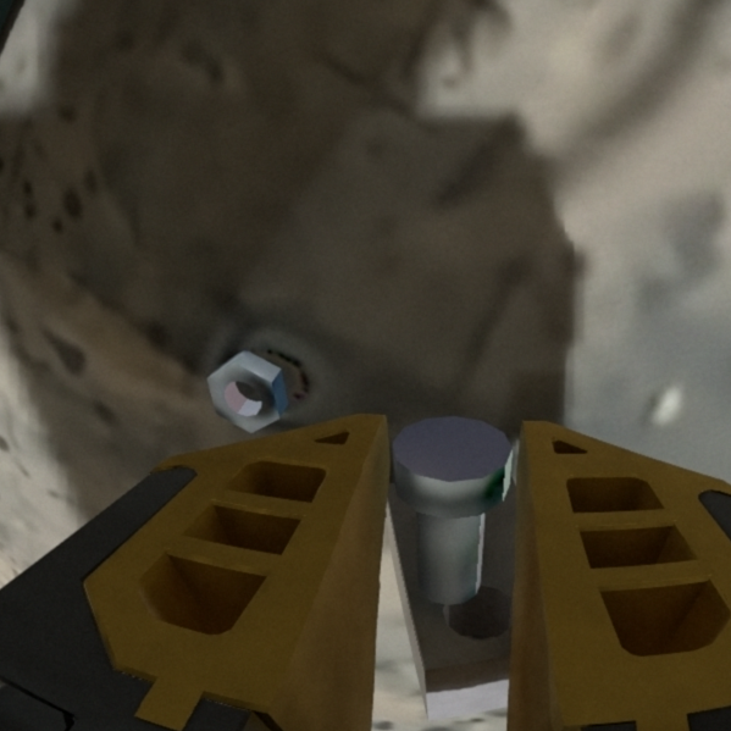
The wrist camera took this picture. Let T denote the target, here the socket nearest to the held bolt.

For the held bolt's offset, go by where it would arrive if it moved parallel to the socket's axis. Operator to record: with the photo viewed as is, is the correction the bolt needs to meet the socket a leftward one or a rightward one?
Rightward
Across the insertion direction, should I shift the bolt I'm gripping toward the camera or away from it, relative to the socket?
I should shift it toward the camera.
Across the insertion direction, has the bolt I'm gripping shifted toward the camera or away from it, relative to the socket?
It has shifted away from the camera.
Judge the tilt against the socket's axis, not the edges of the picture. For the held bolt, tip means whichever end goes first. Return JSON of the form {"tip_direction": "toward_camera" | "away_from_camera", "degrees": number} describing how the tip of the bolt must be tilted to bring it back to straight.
{"tip_direction": "away_from_camera", "degrees": 2}
